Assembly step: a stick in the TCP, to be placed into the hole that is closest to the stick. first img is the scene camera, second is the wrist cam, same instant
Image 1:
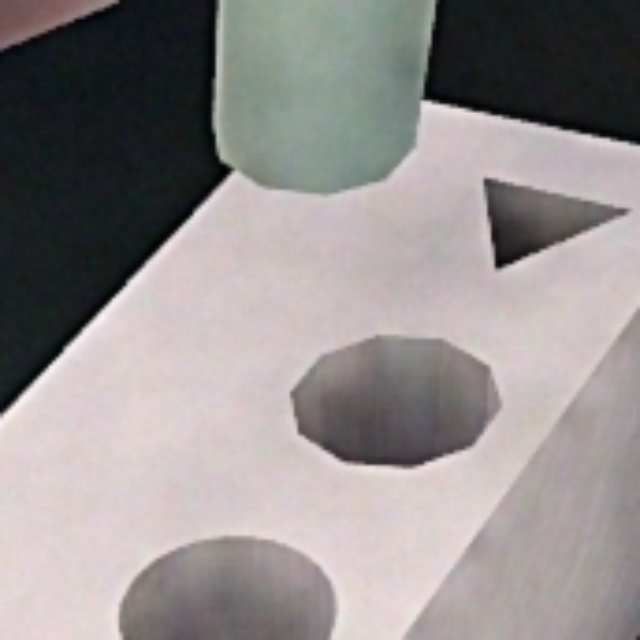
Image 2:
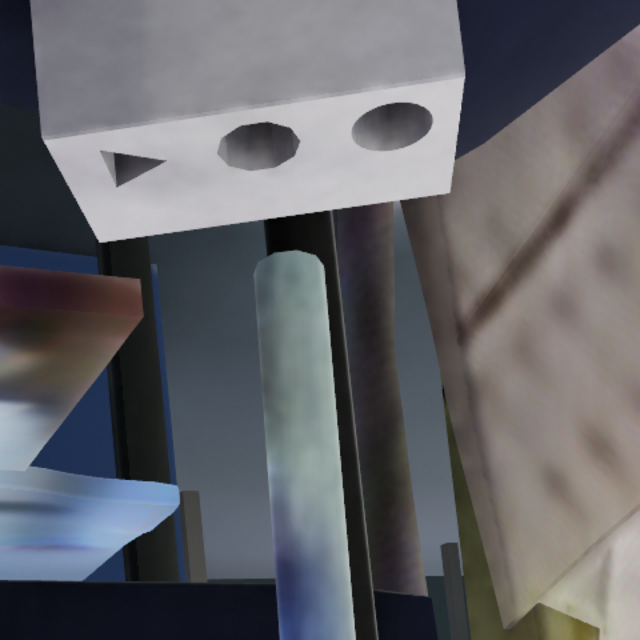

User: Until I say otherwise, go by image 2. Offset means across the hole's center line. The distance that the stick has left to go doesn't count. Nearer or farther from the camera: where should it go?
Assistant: nearer
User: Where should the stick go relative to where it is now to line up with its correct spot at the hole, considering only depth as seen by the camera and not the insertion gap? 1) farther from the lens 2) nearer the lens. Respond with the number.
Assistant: 2
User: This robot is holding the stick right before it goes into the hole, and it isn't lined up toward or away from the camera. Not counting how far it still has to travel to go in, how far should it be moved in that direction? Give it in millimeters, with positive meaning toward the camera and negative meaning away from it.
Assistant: +4.6 mm
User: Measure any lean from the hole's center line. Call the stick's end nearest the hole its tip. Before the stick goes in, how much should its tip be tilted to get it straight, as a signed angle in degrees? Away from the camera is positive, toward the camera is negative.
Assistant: -5.7°
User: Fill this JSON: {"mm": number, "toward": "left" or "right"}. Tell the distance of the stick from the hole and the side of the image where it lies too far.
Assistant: {"mm": 3.2, "toward": "right"}
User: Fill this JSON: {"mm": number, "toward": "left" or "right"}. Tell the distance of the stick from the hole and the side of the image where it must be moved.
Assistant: {"mm": 3.2, "toward": "left"}
